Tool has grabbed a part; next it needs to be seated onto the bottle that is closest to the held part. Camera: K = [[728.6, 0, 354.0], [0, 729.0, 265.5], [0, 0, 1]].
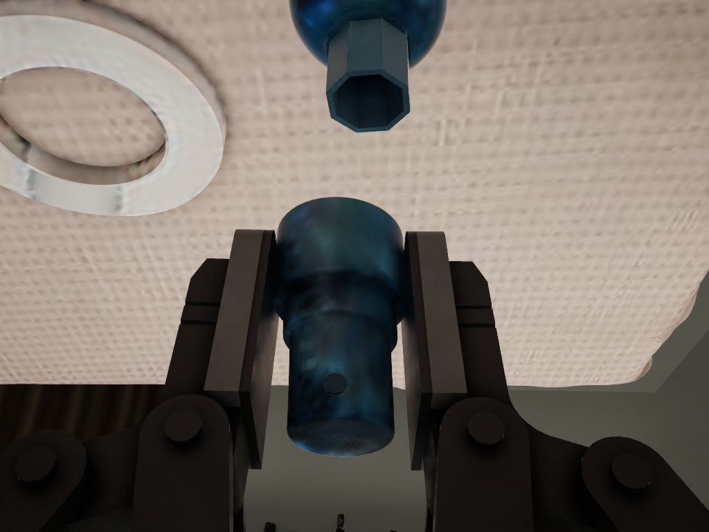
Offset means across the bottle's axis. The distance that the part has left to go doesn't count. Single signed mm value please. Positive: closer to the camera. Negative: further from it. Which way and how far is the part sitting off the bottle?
-3.0

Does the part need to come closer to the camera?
Yes.

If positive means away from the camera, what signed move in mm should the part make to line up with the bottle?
-3.0 mm

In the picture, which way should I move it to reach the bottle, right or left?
right

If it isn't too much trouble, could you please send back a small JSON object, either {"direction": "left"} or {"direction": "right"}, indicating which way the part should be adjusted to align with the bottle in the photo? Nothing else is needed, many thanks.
{"direction": "right"}

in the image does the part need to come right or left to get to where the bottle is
right

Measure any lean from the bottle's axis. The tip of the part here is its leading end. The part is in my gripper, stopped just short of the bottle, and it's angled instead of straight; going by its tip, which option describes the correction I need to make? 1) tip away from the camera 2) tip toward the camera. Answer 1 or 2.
2

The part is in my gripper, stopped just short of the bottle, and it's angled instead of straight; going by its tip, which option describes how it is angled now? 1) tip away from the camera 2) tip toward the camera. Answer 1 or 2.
1

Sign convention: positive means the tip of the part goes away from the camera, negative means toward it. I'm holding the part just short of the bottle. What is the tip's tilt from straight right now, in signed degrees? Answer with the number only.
3
